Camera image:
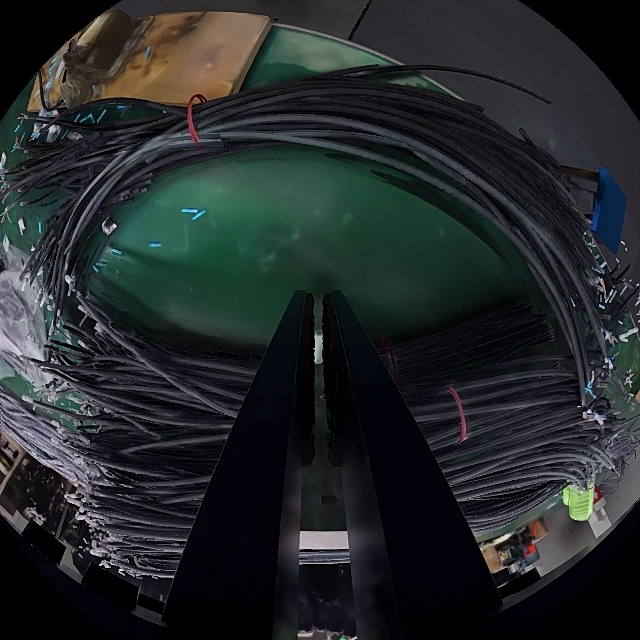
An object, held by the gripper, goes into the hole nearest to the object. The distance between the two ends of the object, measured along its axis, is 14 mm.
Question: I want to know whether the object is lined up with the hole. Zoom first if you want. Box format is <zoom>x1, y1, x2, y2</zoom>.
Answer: <zoom>240, 300, 350, 410</zoom>
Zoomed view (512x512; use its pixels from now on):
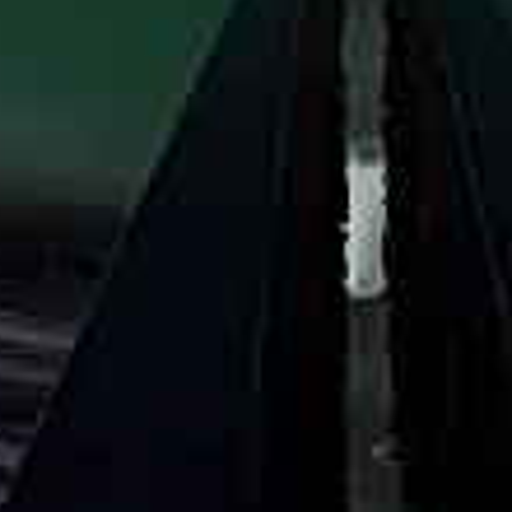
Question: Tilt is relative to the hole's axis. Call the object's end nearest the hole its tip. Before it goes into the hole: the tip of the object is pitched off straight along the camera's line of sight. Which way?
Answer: Toward the lens
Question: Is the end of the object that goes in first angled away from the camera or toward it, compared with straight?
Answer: toward
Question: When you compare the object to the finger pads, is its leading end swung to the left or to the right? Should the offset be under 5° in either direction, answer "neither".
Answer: neither
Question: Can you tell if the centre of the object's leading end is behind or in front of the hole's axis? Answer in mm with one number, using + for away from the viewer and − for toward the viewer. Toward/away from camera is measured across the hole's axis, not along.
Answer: +8.8
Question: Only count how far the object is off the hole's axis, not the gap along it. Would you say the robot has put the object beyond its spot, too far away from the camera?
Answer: Yes
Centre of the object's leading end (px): [361, 301]
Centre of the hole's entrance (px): [404, 456]
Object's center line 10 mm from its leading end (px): [363, 190]
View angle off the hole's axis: 45°
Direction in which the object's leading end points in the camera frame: [-0.02, 0.93, 0.36]
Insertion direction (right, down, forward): [-0.01, 0.89, 0.46]
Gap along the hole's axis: 8.7 mm
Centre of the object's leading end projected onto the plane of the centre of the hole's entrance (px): [360, 382]
